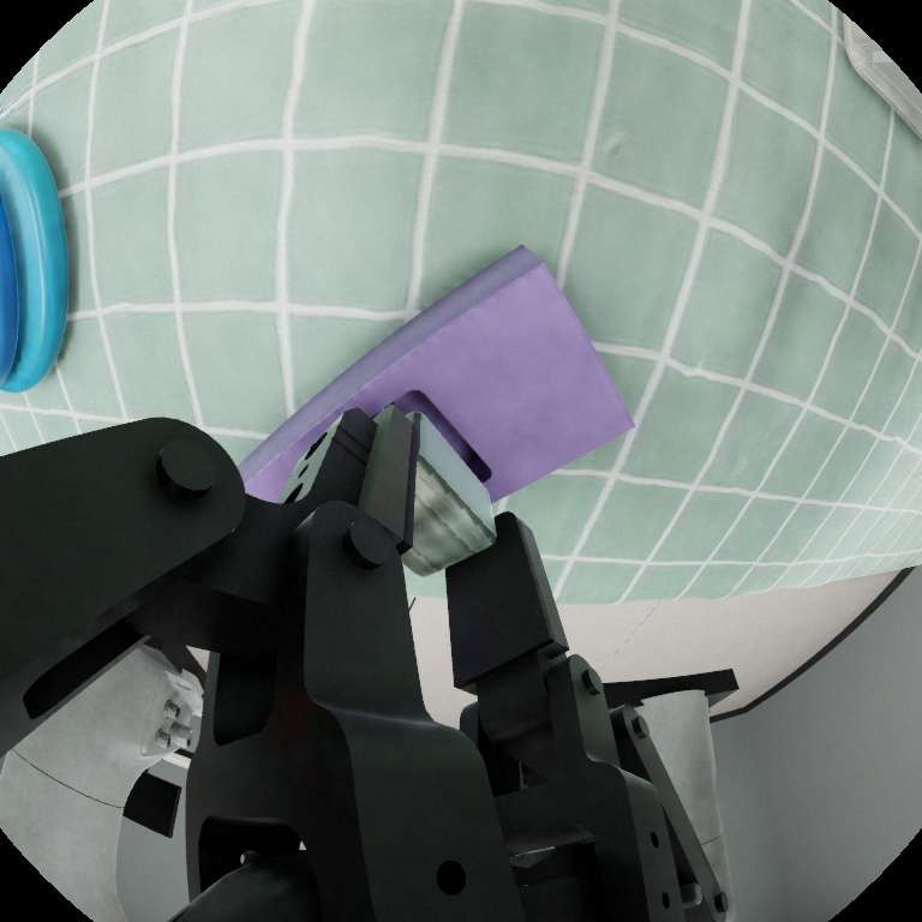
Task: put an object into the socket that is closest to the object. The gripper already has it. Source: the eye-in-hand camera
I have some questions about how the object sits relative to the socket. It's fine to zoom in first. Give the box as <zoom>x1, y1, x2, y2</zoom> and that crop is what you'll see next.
<zoom>240, 310, 520, 590</zoom>
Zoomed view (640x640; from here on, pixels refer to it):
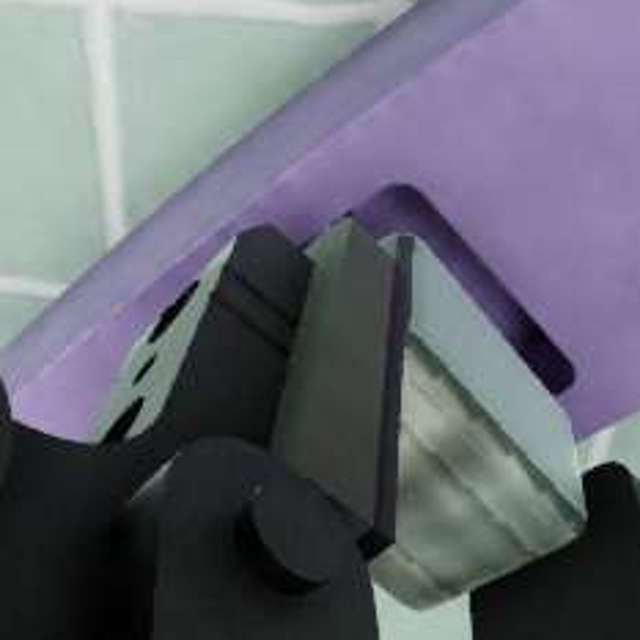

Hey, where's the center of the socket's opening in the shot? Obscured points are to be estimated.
(414, 337)

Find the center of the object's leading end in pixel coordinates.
(412, 374)

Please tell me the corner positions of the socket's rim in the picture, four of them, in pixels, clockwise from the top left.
(235, 292), (404, 172), (586, 379), (423, 467)

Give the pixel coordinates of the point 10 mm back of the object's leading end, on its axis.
(410, 434)

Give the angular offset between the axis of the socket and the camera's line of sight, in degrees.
37

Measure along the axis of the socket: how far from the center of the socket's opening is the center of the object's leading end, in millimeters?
4.0 mm

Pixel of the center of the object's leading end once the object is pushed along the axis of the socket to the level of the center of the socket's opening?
(414, 351)

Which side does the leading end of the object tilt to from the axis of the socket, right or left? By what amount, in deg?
3° left

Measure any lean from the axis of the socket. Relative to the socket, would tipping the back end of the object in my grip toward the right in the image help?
No

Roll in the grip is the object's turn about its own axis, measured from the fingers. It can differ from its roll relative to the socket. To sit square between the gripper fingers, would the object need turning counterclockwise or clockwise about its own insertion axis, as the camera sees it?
Counterclockwise

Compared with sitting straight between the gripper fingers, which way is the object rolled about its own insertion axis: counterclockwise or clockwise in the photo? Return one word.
clockwise

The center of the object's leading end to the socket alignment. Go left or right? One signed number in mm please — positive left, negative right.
0.3

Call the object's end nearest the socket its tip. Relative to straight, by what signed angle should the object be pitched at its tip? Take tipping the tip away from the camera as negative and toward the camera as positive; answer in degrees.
+3°

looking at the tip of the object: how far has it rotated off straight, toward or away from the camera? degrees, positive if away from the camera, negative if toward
+3°

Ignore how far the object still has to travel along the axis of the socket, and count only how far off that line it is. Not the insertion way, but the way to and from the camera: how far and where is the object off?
2.0 mm too far from the camera

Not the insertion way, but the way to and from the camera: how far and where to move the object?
2.0 mm closer to the camera

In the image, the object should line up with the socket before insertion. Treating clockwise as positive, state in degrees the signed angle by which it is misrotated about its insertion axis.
+2°

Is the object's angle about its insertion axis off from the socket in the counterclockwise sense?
No.
